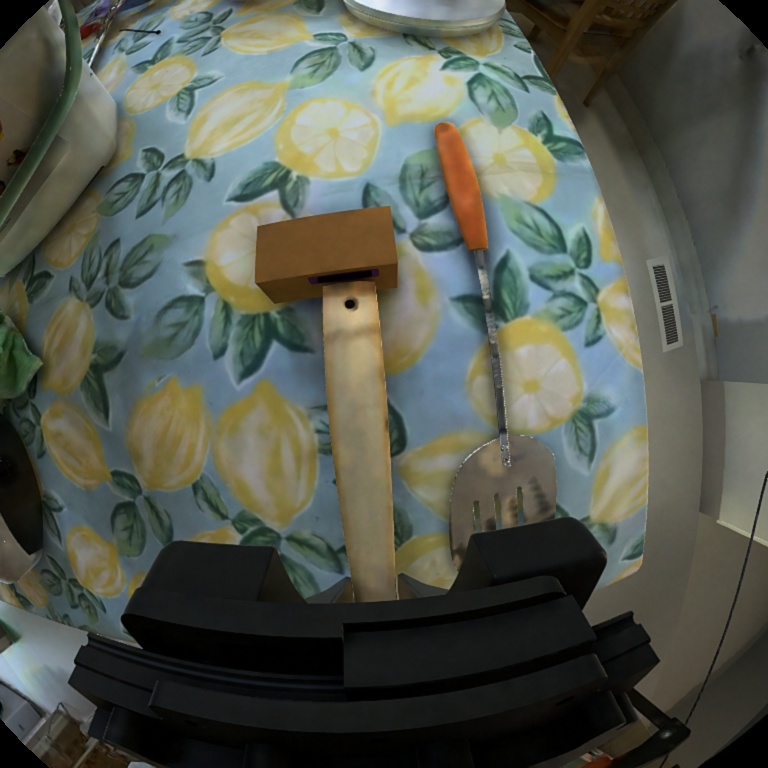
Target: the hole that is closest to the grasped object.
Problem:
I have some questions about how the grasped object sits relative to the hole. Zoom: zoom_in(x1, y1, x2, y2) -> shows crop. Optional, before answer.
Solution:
zoom_in(210, 210, 450, 450)
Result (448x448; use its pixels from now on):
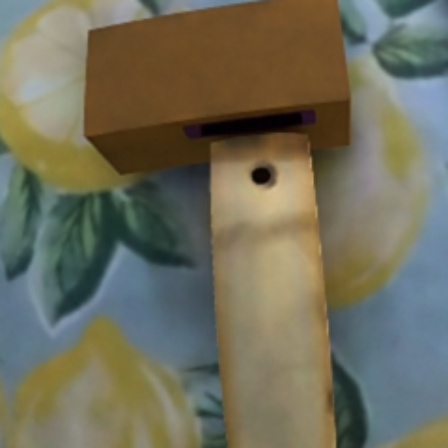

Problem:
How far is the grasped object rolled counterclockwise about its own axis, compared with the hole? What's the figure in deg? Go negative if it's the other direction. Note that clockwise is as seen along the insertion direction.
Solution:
-3

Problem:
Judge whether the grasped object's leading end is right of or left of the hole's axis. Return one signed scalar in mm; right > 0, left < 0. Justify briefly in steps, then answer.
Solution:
Leading end at (257, 138), hole at (249, 124)
Gap along the axis ≈ 1.3 mm
Pushed straight in, it lands at (256, 133)
Its miss has a component of 6.5 px right
Scale that way ≈ 3.78 px/mm
Offset = 6.5 / 3.78 = 1.7 mm
Answer: 1.7

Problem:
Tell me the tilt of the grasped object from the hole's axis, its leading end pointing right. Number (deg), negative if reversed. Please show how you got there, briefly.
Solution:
Leading end at (257, 138)
50 mm back along its center line: (271, 318)
If it were straight, that would be at (271, 321)
The difference has a component of 0.1 px left
At about 4.06 px/mm, that's 0.1 / 4.06 = 0.0 mm
Its rear end leans asin(0.0 / 50) = 0° that way
Answer: 0

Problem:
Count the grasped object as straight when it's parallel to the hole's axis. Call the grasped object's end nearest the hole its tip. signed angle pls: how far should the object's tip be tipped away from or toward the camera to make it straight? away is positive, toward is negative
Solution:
-4°

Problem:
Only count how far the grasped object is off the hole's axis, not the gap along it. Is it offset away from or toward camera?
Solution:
Away

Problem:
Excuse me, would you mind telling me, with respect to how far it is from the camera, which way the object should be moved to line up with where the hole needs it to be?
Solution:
Nearer the camera
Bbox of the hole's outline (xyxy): [196, 112, 302, 136]
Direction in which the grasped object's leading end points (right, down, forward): [-0.10, -0.97, 0.22]
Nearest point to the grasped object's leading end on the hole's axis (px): (250, 129)
